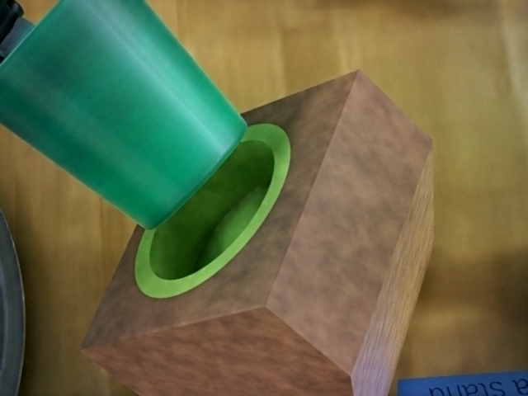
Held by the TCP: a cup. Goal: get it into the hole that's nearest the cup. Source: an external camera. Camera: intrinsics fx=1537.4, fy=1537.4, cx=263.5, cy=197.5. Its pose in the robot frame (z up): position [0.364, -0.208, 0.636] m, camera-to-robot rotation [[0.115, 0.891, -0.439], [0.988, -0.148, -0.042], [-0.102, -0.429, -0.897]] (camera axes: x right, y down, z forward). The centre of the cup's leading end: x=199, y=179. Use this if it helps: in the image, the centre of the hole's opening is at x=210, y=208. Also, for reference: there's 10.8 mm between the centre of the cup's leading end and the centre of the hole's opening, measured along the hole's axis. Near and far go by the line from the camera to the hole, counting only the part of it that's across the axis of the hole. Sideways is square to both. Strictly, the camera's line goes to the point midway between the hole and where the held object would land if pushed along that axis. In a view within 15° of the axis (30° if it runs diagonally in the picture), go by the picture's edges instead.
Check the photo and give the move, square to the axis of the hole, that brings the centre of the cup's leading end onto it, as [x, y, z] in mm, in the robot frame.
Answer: [4.7, -3.8, -0.4]

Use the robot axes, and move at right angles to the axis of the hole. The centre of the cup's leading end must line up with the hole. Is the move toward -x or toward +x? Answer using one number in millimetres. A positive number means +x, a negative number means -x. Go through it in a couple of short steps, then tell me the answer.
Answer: Move toward the bottom of the picture ≈ 5.9 mm, along [0.61, -0.75, -0.24]
Move further from the camera ≈ -1.6 mm, along [-0.68, -0.35, -0.64]
x: 5.9 × 0.61 + -1.6 × -0.68 = 4.7 mm
Final answer: 4.7

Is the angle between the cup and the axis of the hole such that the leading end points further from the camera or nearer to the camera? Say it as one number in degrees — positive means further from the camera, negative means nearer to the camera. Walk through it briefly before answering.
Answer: If it were straight, the cup would be seen about 65° from end-on
It's seen about 85° from end-on
Its back end leans 85 - 65 = 20° further from the camera, so its leading end points nearer to the camera
Final answer: -20

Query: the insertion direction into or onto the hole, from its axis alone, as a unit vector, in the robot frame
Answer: [0.40, 0.56, -0.73]

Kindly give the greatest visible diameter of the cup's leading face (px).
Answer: 144 px

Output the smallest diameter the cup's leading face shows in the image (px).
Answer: 13 px

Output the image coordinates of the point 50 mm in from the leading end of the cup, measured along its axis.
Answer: x=104, y=89

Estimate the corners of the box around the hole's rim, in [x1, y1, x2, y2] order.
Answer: [149, 140, 274, 279]

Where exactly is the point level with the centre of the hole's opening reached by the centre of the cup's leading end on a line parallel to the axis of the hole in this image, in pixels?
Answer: x=219, y=195

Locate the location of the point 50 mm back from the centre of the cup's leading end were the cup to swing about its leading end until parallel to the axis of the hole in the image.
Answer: x=105, y=99
